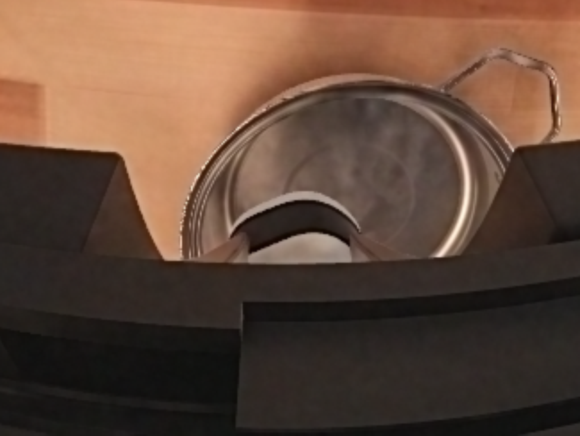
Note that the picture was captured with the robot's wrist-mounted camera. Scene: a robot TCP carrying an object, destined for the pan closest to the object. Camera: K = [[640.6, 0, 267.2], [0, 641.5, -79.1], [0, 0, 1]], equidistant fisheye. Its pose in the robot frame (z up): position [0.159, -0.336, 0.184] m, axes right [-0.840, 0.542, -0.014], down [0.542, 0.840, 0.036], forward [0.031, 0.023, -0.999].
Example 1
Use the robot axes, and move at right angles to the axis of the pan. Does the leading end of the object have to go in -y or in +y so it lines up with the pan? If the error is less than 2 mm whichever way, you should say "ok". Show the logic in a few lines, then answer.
Move right ≈ 17.4 mm, along [-0.91, 0.41, 0.00]
Move away from the camera ≈ 5.2 mm, along [0.41, 0.91, 0.00]
y: 17.4 × 0.41 + 5.2 × 0.91 = 11.9 mm
So: +y
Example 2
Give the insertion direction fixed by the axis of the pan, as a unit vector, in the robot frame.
[0.00, 0.00, -1.00]
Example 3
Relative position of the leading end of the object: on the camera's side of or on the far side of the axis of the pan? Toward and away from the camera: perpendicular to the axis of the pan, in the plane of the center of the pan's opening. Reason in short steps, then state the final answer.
Leading end at (294, 246), pan at (360, 248)
Gap along the axis ≈ 2.0 mm
Pushed straight in, it lands at (294, 242)
Its miss has a component of 15.9 px towards the camera
Scale that way ≈ 3.04 px/mm
Offset = 15.9 / 3.04 = 5.2 mm
So: camera's side
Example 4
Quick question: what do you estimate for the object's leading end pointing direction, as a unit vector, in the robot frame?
[0.04, 0.05, -1.00]
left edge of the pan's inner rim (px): (186, 269)
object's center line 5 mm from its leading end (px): (295, 254)
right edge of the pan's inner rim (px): (528, 213)
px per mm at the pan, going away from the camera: 3.0
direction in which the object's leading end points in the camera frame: [0.01, 0.02, 1.00]
